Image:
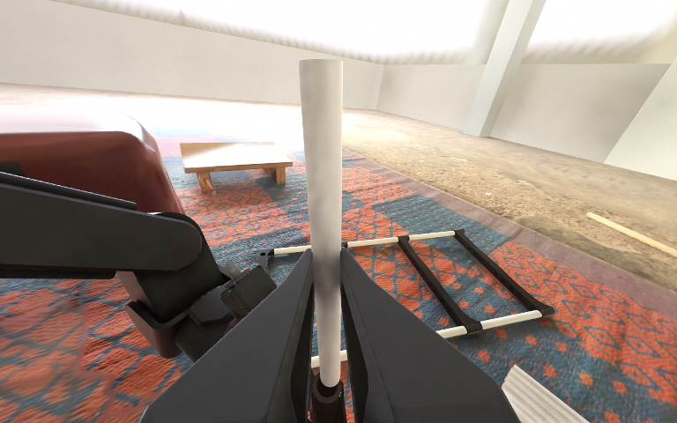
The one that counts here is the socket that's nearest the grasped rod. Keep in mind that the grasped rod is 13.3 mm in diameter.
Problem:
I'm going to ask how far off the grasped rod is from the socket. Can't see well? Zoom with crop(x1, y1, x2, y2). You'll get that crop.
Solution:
crop(290, 320, 390, 420)
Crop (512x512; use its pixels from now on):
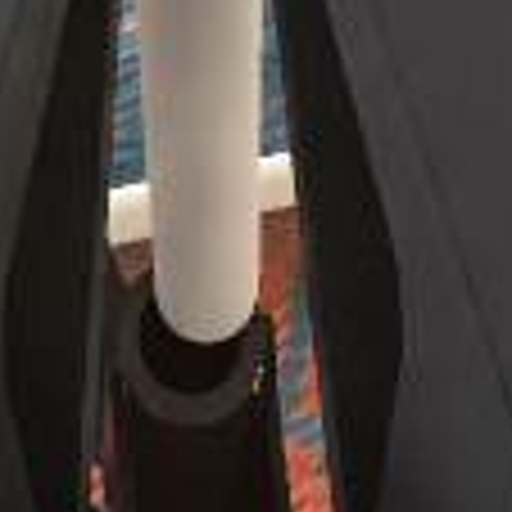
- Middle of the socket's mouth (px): [190, 333]
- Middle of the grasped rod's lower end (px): [207, 284]
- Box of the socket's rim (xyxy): [137, 274, 243, 396]
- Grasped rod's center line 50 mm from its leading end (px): [199, 43]
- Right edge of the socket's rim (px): [243, 345]
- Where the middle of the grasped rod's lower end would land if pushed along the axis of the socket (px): [205, 295]
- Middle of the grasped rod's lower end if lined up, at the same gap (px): [192, 321]
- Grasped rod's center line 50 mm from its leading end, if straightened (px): [249, 48]
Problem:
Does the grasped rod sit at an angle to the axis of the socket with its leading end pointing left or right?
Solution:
Right
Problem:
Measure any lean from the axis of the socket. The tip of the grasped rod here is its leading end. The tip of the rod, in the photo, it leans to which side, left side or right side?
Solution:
right
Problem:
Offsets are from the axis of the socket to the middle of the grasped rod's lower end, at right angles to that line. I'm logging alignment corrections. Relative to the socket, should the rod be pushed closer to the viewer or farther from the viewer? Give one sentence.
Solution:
It should be pushed closer to the viewer.
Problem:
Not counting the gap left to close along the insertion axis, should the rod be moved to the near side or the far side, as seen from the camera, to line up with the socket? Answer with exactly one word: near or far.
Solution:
near
